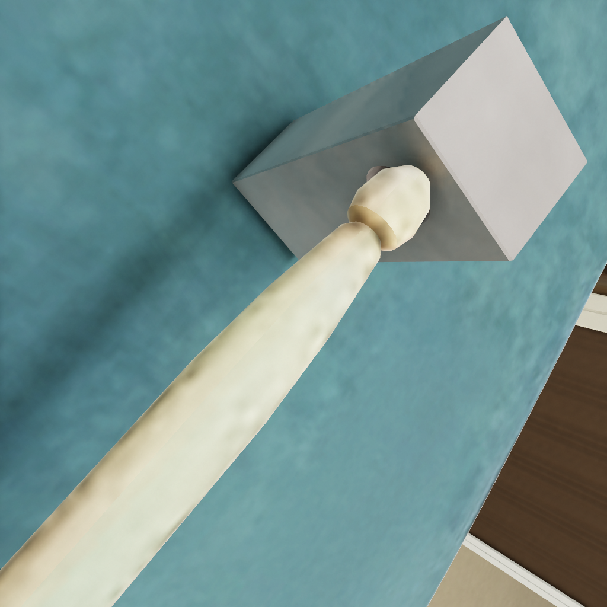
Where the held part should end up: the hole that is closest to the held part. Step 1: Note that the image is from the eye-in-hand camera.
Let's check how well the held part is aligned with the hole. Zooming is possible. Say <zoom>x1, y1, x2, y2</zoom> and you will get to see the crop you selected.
<zoom>220, 50, 590, 420</zoom>
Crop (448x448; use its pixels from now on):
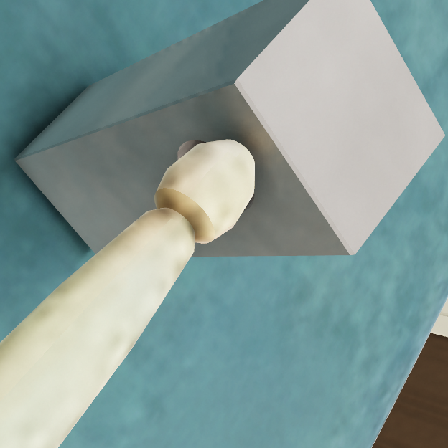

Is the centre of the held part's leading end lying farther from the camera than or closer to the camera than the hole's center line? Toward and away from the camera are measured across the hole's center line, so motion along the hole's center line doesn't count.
Closer

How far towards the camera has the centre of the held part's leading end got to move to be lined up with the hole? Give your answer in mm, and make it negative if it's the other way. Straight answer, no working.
-13.9

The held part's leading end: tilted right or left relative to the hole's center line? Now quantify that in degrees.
0°
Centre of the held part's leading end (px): [242, 149]
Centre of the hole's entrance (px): [214, 177]
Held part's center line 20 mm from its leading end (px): [168, 233]
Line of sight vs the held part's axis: 56°
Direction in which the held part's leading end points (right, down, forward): [0.63, -0.72, 0.30]
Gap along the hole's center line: 1.1 mm
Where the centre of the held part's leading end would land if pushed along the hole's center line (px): [246, 145]
